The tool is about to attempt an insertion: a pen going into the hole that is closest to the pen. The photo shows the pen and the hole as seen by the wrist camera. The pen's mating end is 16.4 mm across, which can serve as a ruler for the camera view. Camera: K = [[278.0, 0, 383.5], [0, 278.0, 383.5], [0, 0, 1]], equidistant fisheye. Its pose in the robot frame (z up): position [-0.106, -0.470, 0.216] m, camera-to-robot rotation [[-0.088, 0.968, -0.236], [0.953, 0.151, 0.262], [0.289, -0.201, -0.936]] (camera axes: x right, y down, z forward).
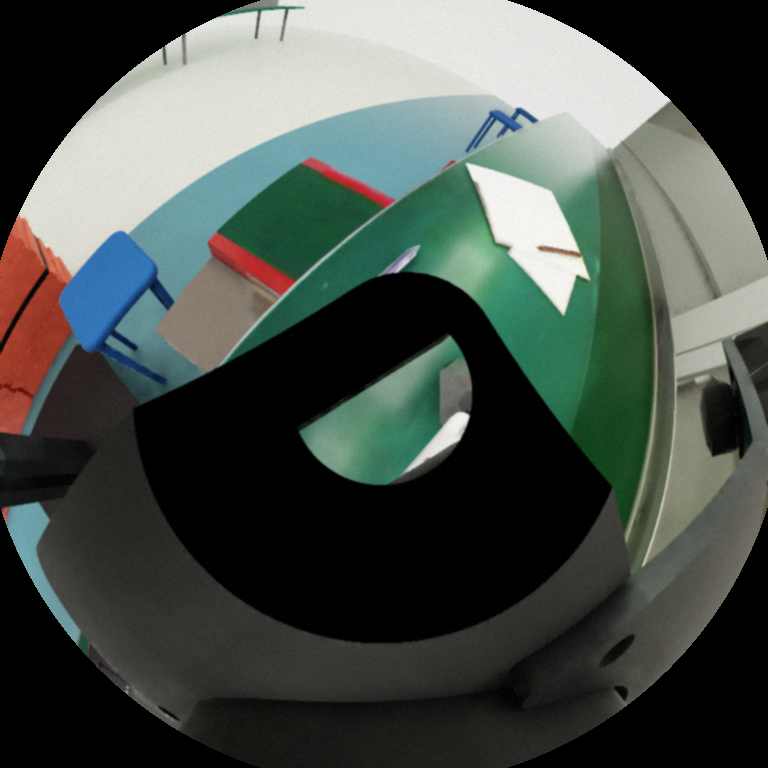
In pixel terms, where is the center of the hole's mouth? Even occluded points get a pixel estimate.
(471, 403)
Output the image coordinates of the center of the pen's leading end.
(470, 410)
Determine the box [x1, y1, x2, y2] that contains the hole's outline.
[458, 390, 485, 416]
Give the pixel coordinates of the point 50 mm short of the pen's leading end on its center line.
(444, 446)
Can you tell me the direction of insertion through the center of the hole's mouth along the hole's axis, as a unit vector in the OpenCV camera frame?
[0.54, -0.32, 0.78]
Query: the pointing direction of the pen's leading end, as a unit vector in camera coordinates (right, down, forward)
[0.54, -0.33, 0.78]
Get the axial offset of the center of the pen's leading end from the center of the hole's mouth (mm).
1 mm
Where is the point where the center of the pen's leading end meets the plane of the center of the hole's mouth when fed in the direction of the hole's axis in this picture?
(471, 409)
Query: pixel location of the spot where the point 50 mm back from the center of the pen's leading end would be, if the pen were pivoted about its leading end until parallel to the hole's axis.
(445, 446)
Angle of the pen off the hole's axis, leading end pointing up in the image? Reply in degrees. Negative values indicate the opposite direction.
0
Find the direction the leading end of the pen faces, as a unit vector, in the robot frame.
[-0.55, 0.67, -0.50]
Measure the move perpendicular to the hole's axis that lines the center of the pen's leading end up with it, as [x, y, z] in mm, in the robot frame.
[-3.7, -1.2, 2.4]
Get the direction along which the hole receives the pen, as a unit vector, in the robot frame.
[-0.54, 0.67, -0.51]
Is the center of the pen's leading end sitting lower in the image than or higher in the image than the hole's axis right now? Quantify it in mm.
Lower, 5 mm
